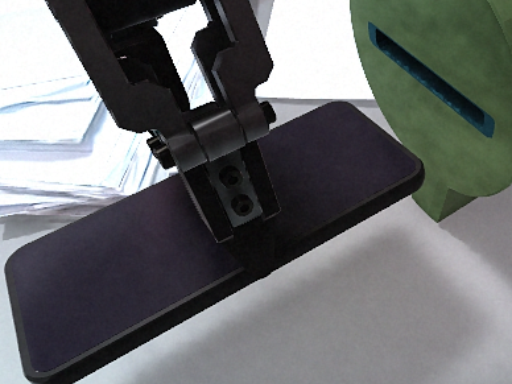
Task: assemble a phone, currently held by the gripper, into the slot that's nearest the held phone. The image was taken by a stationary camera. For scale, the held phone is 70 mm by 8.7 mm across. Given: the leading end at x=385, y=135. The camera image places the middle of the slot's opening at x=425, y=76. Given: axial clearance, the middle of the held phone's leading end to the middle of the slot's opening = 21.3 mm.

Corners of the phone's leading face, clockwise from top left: x=347, y=98, x=427, y=162, x=429, y=177, x=350, y=112
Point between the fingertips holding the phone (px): x=229, y=226
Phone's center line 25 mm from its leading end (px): x=335, y=160
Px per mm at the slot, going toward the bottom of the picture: 2.5
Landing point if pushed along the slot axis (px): x=424, y=113
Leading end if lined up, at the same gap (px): x=383, y=98
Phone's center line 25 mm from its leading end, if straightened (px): x=336, y=161
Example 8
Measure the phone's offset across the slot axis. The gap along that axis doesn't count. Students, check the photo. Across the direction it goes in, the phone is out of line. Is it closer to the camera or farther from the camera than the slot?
Farther
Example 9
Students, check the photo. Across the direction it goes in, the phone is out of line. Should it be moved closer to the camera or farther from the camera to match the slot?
Closer
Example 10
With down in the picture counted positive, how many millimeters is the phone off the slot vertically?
13.5 mm
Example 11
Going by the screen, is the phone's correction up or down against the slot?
The correction is up on the screen.
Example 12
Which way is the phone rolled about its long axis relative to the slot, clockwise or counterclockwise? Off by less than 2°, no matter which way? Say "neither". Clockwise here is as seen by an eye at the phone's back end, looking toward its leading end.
Counterclockwise
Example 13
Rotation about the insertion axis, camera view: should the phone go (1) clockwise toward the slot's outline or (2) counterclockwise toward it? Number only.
1
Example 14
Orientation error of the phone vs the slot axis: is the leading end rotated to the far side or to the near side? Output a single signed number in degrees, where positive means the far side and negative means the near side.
-1
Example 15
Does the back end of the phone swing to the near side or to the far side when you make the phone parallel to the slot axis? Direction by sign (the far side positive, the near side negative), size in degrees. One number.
-1
